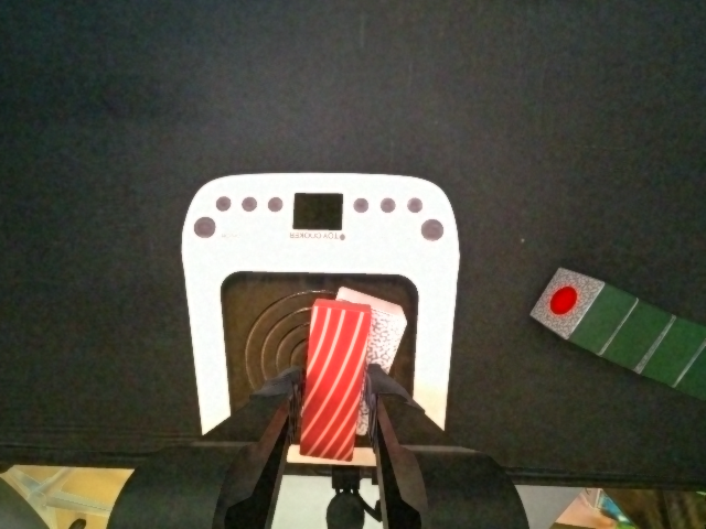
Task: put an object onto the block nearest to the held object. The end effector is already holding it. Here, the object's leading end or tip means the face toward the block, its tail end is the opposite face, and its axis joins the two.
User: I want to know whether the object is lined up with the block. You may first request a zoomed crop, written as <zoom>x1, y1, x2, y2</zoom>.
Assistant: <zoom>200, 230, 490, 520</zoom>
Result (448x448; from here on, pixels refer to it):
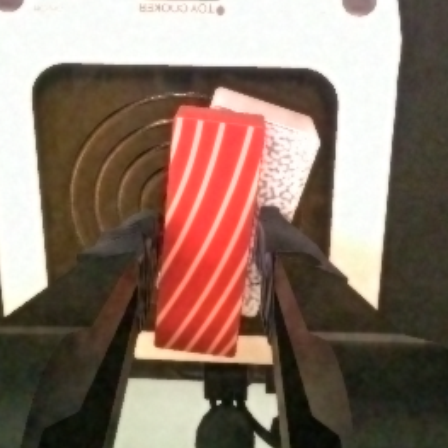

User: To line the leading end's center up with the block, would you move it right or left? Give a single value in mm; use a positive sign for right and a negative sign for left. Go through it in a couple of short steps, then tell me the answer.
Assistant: Leading end at [209, 223], block at [234, 217]
Gap along the axis ≈ 10.7 mm
Pushed straight on, it lands at [213, 205]
Its miss has a component of 22.6 px left
Scale that way ≈ 2.99 px/mm
Offset = 22.6 / 2.99 = 7.6 mm
So: +7.6

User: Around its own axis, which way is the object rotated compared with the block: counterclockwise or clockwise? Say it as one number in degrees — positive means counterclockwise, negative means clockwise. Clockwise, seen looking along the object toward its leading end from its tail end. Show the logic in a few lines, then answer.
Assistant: Across its leading end, its midline runs from [169, 218] to [250, 229]
Matched to the block, that would run from [170, 212] to [248, 235]
So it's rolled about 11° counterclockwise
So: +11

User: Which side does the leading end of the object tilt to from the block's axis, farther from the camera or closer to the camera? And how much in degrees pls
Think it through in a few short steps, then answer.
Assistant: Leading end at [209, 223]
10 mm back along its center line: [206, 244]
If it were straight, that would be at [206, 244]
The difference has a component of 0.1 px farther from the camera
At about 3.09 px/mm, that's 0.1 / 3.09 = 0.0 mm
Its tail end leans asin(0.0 / 10) = 0° that way
So: 0 deg

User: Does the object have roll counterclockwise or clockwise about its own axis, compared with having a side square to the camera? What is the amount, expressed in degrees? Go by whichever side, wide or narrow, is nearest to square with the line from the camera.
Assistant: 3 deg counterclockwise

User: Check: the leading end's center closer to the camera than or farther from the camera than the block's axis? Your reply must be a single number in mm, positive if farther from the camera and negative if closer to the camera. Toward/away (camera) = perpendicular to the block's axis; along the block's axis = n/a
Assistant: -3.3

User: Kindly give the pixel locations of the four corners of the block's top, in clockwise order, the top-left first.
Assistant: [210, 101], [324, 136], [255, 321], [152, 290]

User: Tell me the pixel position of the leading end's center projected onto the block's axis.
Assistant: [232, 236]
